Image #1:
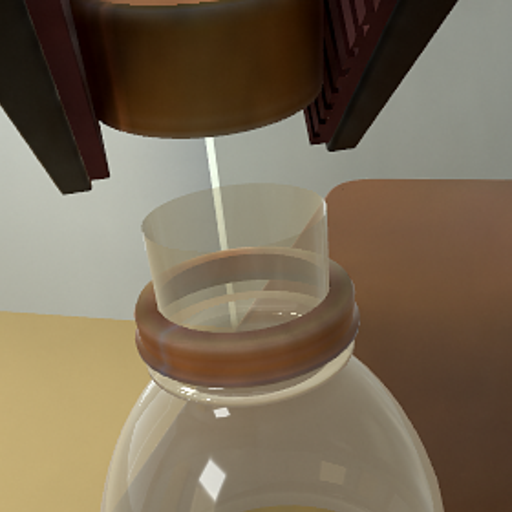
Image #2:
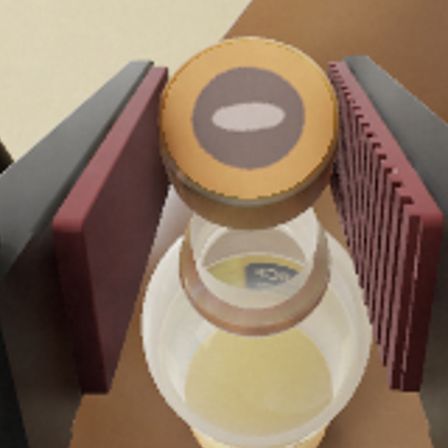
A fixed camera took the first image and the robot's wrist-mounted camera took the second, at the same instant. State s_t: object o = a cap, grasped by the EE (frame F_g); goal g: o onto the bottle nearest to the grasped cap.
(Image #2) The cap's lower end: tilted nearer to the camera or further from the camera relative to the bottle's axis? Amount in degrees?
further, 9.5°
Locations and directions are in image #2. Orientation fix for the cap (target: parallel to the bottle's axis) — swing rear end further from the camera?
yes
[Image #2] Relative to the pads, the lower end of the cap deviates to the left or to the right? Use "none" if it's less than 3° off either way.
none
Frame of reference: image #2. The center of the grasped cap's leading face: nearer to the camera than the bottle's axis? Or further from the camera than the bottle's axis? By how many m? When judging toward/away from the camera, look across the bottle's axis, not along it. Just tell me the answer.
further, 0.010 m
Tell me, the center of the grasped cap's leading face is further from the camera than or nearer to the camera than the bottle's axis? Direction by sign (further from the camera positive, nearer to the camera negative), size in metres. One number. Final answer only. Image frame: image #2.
0.010
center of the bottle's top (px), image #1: [242, 288]
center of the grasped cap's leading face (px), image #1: [204, 88]
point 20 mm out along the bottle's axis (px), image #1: [226, 148]
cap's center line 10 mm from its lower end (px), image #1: [195, 4]
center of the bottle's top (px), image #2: [254, 252]
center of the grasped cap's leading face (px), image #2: [249, 149]
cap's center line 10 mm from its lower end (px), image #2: [248, 126]
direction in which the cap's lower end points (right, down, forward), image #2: [0.03, 0.28, 0.96]
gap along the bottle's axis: 0.026 m
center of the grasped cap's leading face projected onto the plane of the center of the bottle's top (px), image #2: [251, 211]
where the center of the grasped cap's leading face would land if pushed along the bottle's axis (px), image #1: [227, 263]
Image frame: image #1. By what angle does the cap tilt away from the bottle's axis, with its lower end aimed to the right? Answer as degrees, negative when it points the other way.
-1.3
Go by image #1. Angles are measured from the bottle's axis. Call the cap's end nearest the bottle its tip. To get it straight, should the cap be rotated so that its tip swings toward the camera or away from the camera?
Toward the camera
